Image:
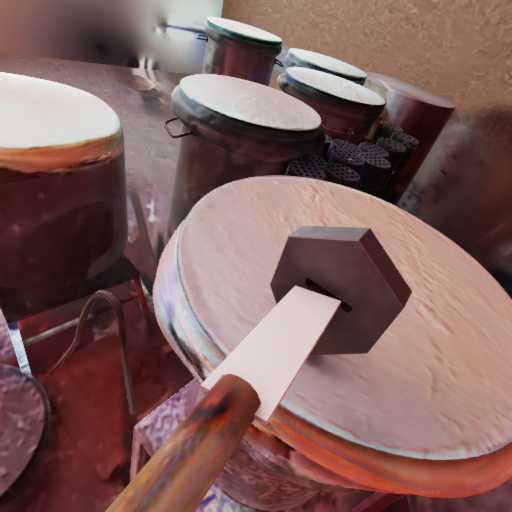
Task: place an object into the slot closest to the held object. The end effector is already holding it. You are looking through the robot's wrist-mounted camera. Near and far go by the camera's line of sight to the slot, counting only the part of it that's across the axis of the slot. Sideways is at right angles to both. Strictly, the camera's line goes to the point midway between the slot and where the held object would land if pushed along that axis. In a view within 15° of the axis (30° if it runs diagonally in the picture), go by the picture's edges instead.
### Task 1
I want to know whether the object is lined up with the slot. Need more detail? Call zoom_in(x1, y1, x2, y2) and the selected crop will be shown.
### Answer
zoom_in(190, 200, 390, 400)
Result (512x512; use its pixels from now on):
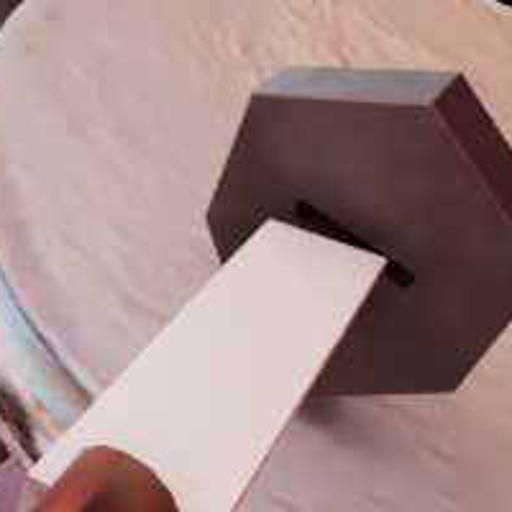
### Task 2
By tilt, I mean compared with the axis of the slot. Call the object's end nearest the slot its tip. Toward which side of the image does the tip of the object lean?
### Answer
Left
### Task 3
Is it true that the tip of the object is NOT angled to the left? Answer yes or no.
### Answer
no
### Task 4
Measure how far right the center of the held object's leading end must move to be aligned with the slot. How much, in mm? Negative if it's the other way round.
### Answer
5.1
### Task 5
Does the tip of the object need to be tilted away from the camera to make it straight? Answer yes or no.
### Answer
no
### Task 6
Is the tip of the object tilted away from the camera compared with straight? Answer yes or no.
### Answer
yes
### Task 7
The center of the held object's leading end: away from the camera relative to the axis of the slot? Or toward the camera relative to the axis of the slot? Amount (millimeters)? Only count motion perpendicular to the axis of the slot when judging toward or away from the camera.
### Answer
Toward, 1.6 mm
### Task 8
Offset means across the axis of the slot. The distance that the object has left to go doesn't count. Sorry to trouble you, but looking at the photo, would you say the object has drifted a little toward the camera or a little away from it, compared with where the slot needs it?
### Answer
toward
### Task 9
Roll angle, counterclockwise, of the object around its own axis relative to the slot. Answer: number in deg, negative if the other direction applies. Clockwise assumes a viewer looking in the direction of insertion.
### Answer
15.5
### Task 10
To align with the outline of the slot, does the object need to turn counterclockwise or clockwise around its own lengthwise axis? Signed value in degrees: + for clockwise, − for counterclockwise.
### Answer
15.5
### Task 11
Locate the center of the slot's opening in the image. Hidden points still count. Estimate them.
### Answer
(352, 243)
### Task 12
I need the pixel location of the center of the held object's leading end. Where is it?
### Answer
(325, 241)
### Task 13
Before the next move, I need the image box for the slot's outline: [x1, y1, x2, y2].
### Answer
[292, 198, 417, 291]
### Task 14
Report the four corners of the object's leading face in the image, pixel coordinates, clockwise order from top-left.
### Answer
(268, 218), (387, 258), (386, 265), (267, 225)
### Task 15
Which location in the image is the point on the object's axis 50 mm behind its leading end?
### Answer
(236, 359)
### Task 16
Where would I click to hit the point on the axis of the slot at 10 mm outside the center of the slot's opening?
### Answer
(334, 264)
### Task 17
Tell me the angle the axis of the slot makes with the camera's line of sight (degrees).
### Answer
40.6°
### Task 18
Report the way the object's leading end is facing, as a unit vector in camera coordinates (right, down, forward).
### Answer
[0.49, -0.36, 0.79]
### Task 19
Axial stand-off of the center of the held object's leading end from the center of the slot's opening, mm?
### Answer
7.7 mm
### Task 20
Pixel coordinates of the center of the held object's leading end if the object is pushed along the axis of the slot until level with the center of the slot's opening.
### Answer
(339, 226)
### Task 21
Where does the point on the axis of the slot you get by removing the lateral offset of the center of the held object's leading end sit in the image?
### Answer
(338, 259)
